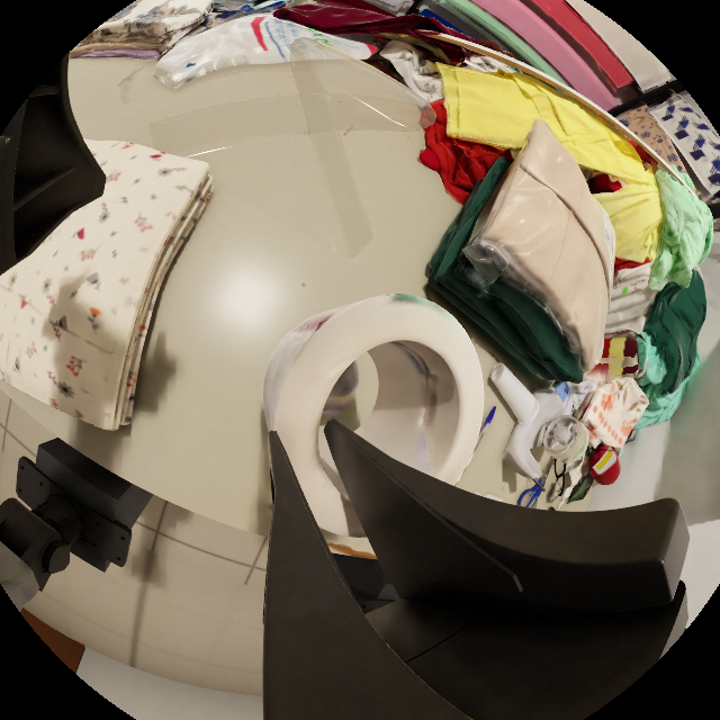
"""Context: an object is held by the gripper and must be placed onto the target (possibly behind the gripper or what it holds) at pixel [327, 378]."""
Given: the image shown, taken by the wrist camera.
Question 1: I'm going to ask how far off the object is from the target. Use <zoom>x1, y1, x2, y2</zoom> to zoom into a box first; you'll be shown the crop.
<zoom>220, 300, 450, 530</zoom>
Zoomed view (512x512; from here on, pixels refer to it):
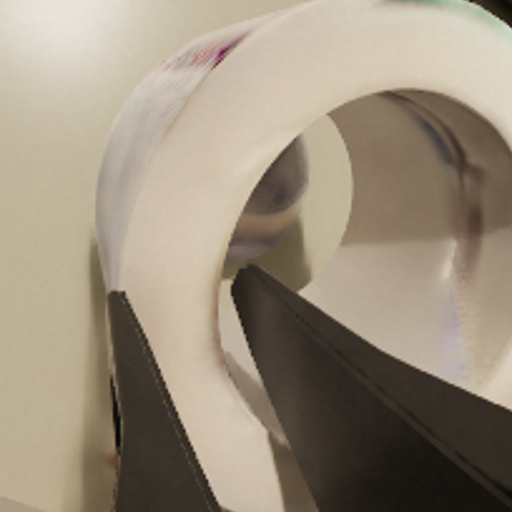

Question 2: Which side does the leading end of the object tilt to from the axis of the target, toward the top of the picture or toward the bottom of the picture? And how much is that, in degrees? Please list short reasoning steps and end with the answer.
Leading end at (256, 200)
50 mm back along its center line: (311, 233)
If it were straight, that would be at (309, 211)
The difference has a component of 21.8 px toward the bottom of the picture
At about 3.62 px/mm, that's 21.8 / 3.62 = 6.0 mm
Its rear end leans asin(6.0 / 50) = 7° that way, so its leading end points toward the top of the picture
Final answer: Up, 7 degrees

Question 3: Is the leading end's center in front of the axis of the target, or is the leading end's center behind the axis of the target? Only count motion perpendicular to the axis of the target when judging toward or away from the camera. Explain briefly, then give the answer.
Leading end at (256, 200), target at (238, 173)
Gap along the axis ≈ 46.7 mm
Pushed straight on, it lands at (223, 193)
Its miss has a component of 12.6 px toward the viewer
Scale that way ≈ 2.32 px/mm
Offset = 12.6 / 2.32 = 5.4 mm
Final answer: In front

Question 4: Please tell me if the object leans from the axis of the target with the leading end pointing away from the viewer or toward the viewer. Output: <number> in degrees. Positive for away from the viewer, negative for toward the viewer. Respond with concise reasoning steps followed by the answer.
Leading end at (256, 200)
50 mm back along its center line: (311, 233)
If it were straight, that would be at (309, 211)
The difference has a component of 5.3 px away from the viewer
At about 3.36 px/mm, that's 5.3 / 3.36 = 1.6 mm
Its rear end leans asin(1.6 / 50) = 2° that way, so its leading end points toward the viewer
Final answer: -2
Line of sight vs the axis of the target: 16 degrees
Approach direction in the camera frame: [-0.37, 0.03, 0.93]
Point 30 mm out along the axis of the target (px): (260, 175)
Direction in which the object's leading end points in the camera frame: [-0.38, -0.09, 0.92]
